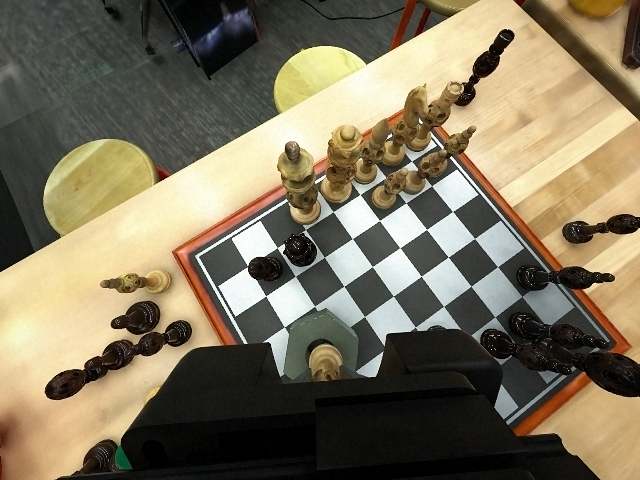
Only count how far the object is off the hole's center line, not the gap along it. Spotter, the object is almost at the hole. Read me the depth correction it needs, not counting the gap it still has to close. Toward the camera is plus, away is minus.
-1.5 mm
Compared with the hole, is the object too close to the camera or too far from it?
Too close
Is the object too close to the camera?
Yes.
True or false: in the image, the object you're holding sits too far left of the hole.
False
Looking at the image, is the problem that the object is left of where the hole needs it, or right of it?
It's right of it.
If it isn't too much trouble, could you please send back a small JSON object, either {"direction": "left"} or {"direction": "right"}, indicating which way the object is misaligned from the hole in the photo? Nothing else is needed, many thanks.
{"direction": "right"}
